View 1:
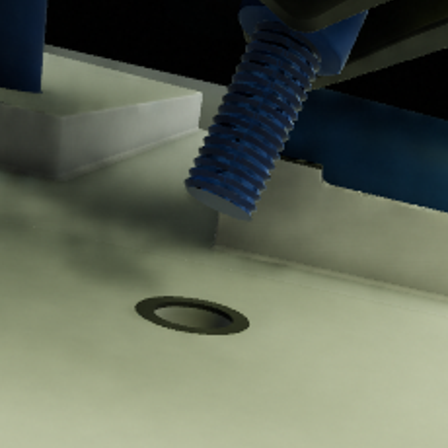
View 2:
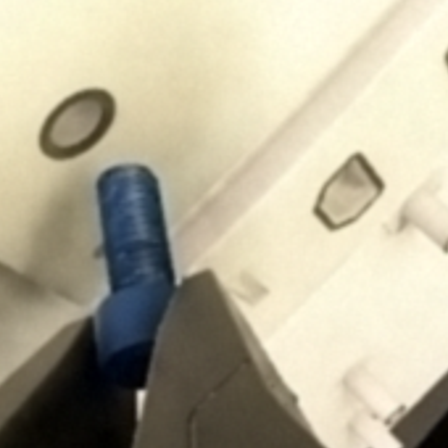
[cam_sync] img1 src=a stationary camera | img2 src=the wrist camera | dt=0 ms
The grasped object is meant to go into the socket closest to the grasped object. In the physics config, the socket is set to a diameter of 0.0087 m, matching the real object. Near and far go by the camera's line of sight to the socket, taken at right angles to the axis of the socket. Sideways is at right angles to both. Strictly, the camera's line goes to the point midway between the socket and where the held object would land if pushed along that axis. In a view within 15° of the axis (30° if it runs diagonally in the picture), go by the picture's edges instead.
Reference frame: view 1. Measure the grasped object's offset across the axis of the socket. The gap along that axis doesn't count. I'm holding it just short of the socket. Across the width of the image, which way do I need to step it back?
To the left.

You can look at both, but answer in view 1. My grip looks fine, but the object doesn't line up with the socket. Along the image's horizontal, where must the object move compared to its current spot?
To the left of it.

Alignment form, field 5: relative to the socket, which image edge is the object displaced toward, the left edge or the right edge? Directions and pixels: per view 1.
Right edge

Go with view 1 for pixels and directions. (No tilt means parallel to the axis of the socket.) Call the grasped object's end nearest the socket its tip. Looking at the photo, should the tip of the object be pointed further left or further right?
It should be pointed further right.

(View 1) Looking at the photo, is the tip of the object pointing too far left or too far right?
It's pointing too far left.

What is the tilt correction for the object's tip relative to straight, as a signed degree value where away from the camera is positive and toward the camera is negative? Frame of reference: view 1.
+23°
